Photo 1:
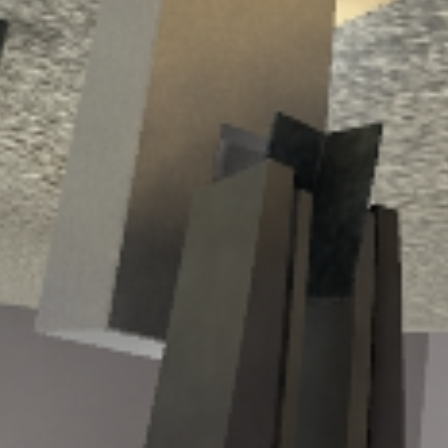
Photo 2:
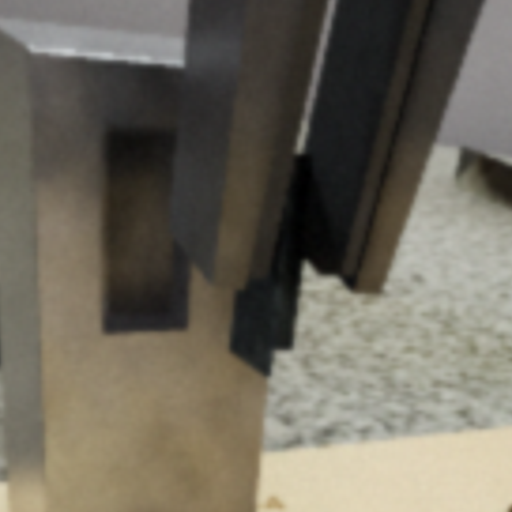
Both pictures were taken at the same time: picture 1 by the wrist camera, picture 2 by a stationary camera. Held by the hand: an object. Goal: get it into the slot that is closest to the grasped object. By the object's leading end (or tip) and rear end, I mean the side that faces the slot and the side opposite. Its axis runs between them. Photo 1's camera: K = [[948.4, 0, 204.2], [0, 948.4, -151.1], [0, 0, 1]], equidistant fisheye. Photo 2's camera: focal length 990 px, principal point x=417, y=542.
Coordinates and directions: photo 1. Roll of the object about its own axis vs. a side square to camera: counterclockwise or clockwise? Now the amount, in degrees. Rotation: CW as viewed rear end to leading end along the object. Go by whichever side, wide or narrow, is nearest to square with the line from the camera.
clockwise, 23 degrees

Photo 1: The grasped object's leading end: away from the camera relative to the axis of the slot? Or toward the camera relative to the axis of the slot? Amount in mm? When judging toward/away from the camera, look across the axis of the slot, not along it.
toward, 9 mm

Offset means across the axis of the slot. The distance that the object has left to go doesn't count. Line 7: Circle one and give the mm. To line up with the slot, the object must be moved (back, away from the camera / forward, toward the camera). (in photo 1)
Back, away from the camera, 9 mm

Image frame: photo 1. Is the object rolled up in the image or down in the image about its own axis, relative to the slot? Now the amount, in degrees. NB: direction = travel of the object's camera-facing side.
up, 5 degrees

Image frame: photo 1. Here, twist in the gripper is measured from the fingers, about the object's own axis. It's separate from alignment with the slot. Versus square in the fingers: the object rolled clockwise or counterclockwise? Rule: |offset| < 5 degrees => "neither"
neither

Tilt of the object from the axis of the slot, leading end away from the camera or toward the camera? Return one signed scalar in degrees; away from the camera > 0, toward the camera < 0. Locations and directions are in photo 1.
+2
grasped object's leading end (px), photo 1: x=281, y=208
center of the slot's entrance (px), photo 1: x=244, y=216
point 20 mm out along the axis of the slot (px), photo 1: x=328, y=195
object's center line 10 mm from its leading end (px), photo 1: x=330, y=203
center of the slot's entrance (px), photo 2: x=148, y=235
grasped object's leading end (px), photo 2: x=269, y=253
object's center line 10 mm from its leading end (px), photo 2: x=306, y=272
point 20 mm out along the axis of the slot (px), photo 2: x=205, y=284
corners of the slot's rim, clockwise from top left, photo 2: x=102, y=125, x=197, y=130, x=188, y=329, x=102, y=334
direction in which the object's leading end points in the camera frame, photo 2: [-0.55, -0.44, 0.71]
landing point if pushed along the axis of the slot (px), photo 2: x=206, y=207
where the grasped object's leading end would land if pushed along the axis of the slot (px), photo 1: x=197, y=227

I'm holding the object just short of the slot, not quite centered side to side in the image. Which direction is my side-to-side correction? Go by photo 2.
Leftward.

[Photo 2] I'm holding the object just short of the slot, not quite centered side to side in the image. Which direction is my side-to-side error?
Rightward.
